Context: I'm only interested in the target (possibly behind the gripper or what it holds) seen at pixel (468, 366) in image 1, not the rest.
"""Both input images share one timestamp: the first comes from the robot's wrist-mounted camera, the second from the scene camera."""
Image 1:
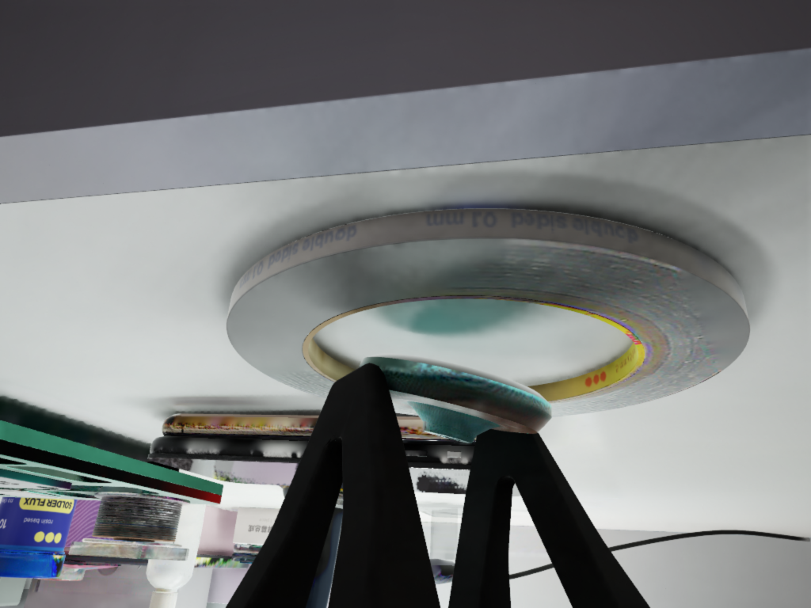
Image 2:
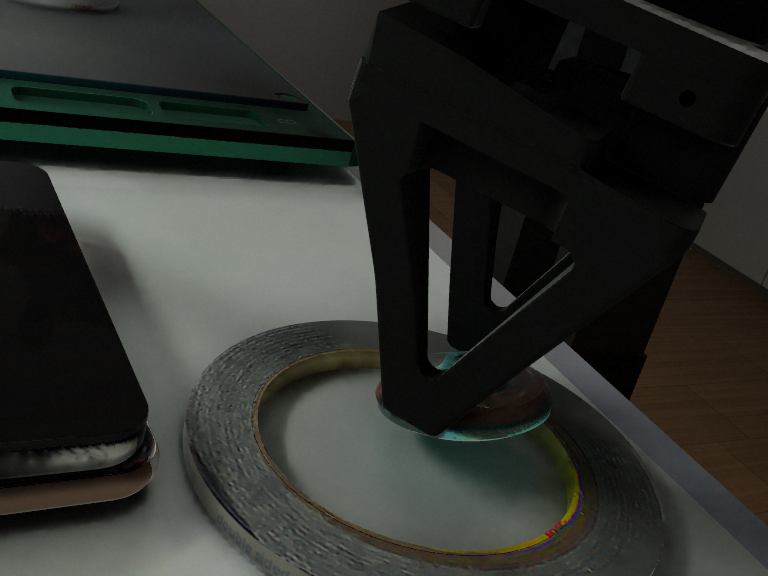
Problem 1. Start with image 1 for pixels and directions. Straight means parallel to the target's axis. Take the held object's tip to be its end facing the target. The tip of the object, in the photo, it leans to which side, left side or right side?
right
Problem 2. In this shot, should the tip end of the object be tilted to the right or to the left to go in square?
It should be tilted to the left.
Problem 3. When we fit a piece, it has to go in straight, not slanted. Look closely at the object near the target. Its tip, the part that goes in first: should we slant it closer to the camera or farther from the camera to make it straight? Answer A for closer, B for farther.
B
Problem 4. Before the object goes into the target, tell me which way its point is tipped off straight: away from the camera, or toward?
Toward
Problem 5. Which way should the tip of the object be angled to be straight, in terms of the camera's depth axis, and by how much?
Away from the camera, 9°
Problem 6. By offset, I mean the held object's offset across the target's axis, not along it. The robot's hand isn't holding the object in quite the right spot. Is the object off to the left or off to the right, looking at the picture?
It's off to the left.
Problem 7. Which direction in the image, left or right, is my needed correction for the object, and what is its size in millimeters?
Right, 2.6 mm
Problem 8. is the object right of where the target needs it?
no
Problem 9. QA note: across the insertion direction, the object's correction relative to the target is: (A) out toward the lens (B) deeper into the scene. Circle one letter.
B
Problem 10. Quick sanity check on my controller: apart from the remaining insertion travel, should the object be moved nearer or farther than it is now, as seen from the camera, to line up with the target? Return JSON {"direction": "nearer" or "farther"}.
{"direction": "farther"}
